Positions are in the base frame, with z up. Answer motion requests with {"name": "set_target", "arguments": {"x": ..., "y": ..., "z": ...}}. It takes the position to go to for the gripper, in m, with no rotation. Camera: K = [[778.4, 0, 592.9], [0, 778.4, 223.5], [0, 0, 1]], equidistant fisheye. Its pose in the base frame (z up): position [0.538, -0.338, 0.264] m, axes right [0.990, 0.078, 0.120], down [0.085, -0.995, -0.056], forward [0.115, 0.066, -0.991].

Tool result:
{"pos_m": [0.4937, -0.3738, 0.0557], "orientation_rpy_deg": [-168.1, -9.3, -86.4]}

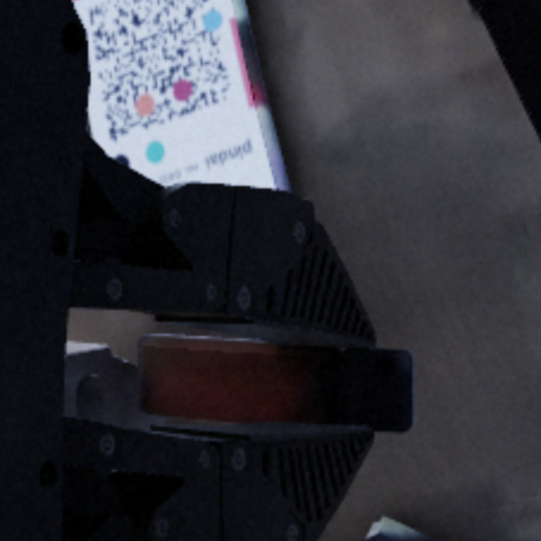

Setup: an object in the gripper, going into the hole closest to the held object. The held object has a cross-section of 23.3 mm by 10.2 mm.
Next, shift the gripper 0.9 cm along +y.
{"name": "set_target", "arguments": {"x": 0.4937, "y": -0.3648, "z": 0.0557}}
